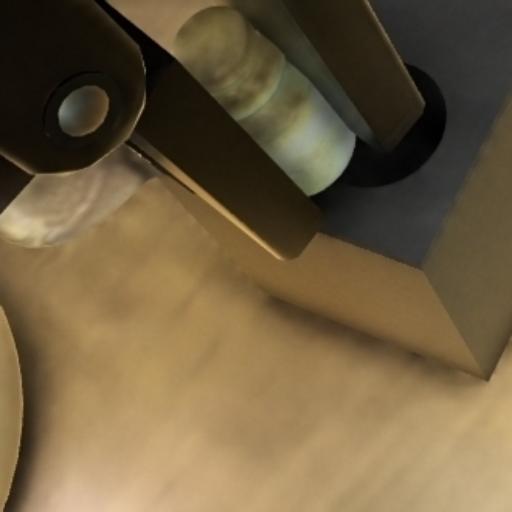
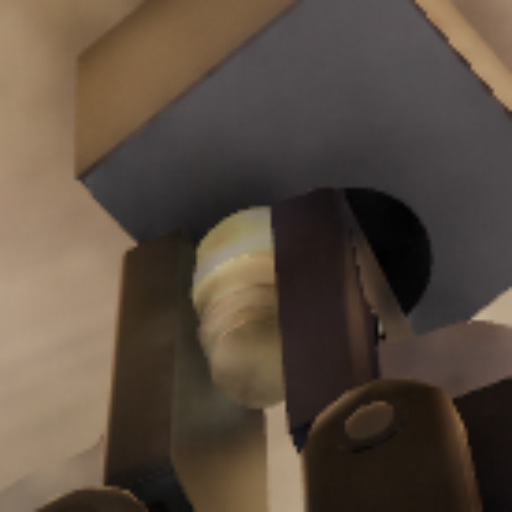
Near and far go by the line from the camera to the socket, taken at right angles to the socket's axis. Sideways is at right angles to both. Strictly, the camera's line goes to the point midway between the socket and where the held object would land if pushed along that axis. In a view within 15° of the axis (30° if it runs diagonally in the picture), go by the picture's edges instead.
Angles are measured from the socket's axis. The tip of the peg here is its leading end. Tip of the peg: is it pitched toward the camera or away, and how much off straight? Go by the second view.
Away, 2.3°
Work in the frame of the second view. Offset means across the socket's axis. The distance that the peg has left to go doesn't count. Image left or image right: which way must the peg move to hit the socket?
Image right
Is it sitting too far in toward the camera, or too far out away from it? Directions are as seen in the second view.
Too far in toward the camera
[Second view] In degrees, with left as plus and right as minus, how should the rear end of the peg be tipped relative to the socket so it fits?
-5.9°
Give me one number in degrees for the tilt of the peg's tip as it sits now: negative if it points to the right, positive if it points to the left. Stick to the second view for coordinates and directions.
-5.9°
